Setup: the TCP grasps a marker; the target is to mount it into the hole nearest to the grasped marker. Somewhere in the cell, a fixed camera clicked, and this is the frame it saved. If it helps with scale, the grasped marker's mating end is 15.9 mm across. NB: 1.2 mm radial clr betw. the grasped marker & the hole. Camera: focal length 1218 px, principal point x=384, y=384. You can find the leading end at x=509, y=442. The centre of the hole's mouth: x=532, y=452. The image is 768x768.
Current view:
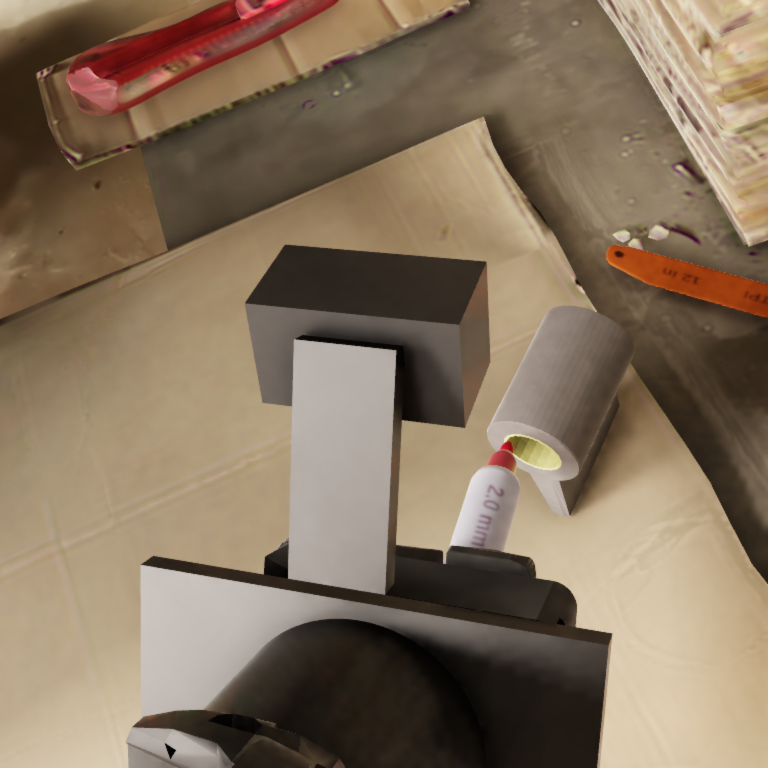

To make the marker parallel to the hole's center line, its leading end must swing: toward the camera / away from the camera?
toward
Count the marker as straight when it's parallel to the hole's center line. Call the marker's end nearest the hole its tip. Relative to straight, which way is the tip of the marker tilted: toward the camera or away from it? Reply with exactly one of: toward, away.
away
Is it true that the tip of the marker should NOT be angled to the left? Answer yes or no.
yes
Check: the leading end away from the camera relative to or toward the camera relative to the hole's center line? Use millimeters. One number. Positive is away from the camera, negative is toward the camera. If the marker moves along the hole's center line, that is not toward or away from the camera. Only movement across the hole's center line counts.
-5.9
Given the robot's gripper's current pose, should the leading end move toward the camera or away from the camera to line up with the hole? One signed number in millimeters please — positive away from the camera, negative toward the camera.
5.9
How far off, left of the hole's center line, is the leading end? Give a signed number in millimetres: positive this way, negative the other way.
8.2
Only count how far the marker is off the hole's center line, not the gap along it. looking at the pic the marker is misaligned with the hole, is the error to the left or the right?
to the left
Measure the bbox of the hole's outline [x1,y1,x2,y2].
[506, 436, 558, 468]
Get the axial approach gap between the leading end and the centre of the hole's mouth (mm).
3.3
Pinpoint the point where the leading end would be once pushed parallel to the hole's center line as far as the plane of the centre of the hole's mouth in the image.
x=513, y=434
